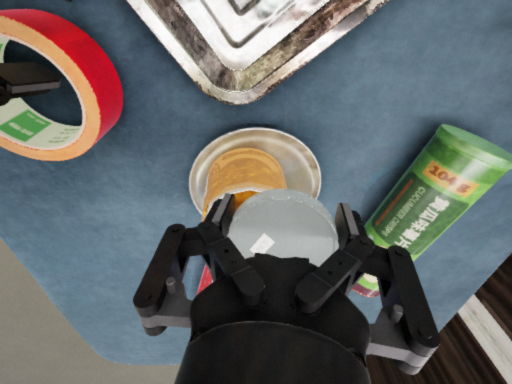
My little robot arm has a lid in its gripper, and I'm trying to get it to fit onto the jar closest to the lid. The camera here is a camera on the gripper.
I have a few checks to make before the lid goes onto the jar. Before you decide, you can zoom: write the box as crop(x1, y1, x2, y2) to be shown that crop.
crop(200, 110, 460, 370)
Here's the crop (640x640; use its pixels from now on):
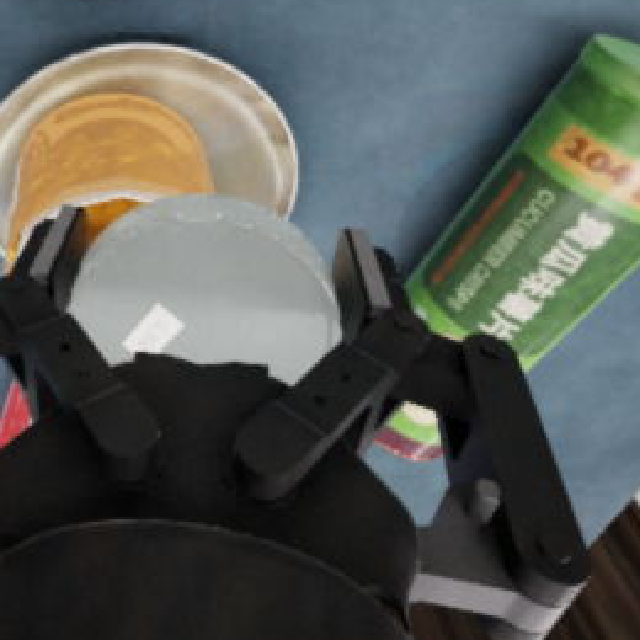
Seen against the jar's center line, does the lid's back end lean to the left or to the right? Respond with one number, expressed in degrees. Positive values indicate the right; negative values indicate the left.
-9
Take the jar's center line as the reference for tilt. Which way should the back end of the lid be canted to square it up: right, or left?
It should be canted right.
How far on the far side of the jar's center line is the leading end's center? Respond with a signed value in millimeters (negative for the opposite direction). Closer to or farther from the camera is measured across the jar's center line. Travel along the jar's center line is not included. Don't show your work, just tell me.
-5.7
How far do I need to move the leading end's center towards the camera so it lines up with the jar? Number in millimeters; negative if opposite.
-5.7
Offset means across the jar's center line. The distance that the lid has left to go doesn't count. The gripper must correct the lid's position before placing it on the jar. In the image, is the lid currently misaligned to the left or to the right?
To the right
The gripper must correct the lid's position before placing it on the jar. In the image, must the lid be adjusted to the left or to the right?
To the left
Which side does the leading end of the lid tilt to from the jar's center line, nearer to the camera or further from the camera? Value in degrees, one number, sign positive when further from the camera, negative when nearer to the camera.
15
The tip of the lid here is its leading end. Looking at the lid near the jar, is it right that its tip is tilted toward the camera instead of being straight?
No
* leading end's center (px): (201, 313)
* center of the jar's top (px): (119, 280)
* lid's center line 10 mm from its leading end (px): (200, 330)
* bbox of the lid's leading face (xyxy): [73, 193, 335, 414]
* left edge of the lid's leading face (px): (74, 316)
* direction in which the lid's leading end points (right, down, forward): [0.12, -0.40, 0.91]
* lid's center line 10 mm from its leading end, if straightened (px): (205, 336)
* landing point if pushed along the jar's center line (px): (192, 260)
